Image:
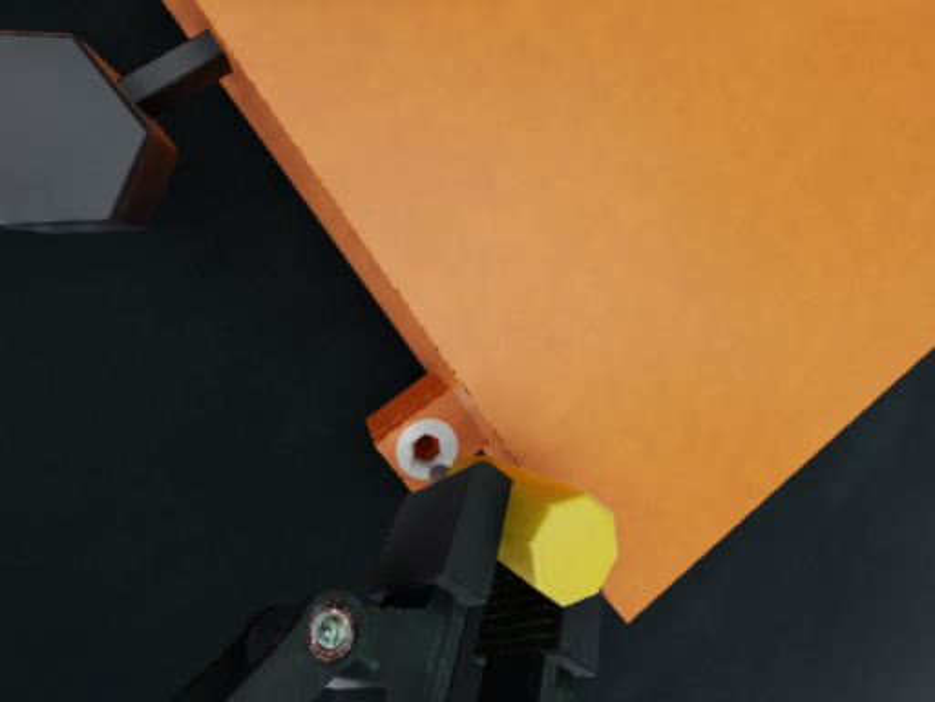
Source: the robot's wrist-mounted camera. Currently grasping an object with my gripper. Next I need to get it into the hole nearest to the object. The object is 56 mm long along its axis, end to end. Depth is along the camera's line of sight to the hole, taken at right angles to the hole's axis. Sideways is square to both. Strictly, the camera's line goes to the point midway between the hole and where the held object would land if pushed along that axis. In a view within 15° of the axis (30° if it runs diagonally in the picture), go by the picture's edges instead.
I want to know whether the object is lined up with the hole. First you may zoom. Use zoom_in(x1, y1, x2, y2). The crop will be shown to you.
zoom_in(310, 350, 500, 540)
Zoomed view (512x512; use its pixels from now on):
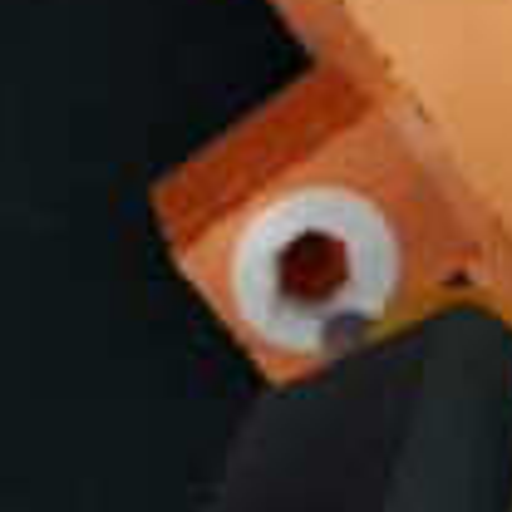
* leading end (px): (332, 329)
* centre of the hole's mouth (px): (315, 270)
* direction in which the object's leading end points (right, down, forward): [-0.40, 0.04, 0.91]
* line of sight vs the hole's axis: 24 degrees
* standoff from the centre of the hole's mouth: 2.0 mm
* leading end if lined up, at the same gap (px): (320, 278)
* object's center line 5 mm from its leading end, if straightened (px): (345, 352)
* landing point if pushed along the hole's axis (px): (327, 320)
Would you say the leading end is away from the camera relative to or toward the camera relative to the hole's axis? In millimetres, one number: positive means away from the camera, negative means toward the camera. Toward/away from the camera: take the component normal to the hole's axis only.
4.7
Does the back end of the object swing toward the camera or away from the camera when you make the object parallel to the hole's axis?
away
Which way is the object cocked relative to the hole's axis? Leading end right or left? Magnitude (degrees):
12 degrees left
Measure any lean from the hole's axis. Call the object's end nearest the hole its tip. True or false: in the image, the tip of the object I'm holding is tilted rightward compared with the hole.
False
